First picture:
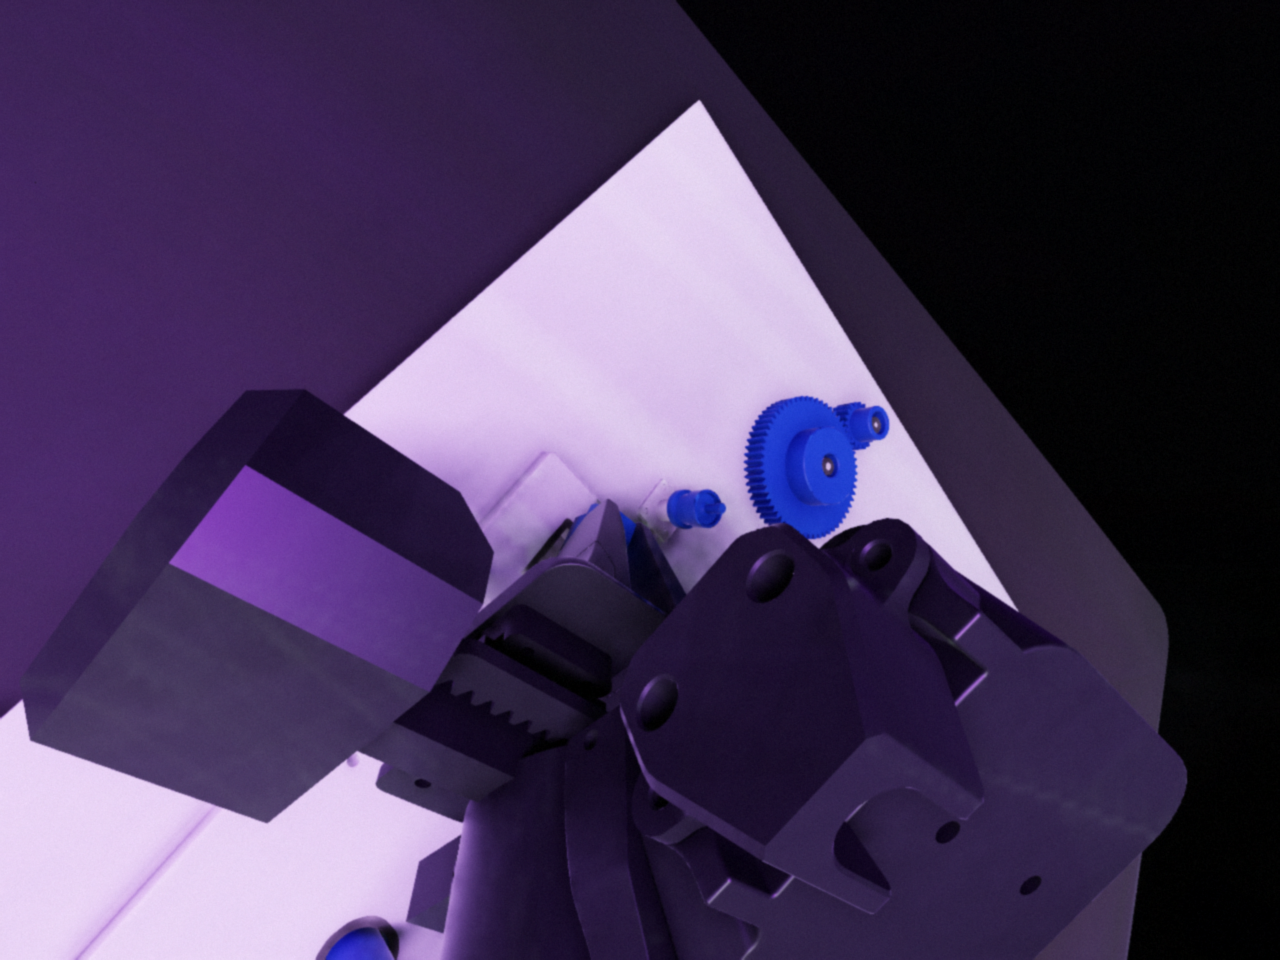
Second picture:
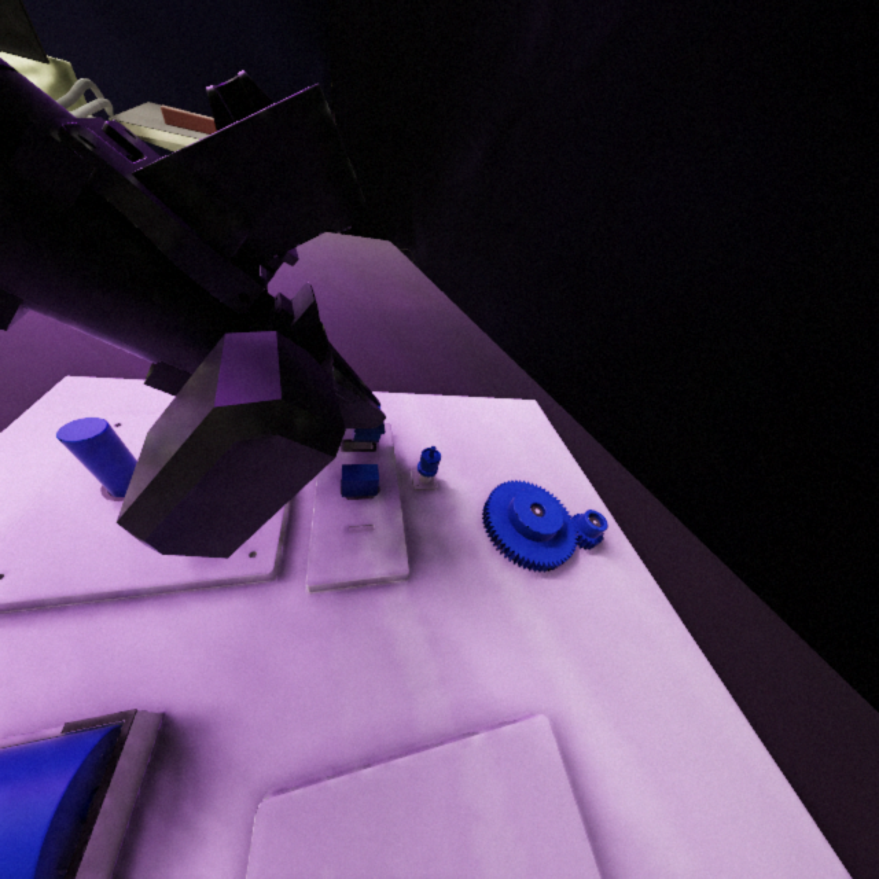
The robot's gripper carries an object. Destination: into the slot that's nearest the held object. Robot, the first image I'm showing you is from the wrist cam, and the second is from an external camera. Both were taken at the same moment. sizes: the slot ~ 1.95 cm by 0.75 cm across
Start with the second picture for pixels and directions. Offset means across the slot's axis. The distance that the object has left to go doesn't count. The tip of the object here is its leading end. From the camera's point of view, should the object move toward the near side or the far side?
Toward the near side.

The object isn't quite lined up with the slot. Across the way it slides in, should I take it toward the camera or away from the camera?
toward

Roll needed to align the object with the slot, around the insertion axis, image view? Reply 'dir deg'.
cw 9

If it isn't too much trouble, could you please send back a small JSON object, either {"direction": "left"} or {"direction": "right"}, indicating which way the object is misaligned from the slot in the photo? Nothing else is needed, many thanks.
{"direction": "right"}

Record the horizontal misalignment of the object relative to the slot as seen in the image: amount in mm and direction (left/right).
4.3 mm right

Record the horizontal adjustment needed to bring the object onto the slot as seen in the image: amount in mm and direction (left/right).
4.3 mm left

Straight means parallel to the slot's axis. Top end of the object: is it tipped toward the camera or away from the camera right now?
away

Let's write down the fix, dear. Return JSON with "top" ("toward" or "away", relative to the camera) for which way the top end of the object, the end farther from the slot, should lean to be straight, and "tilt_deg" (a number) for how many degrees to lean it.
{"top": "toward", "tilt_deg": 4}

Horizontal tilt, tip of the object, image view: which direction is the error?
Left

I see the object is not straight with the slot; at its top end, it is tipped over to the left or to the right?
It is tipped to the right.

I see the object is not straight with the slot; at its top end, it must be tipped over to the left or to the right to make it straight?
It must be tipped to the left.
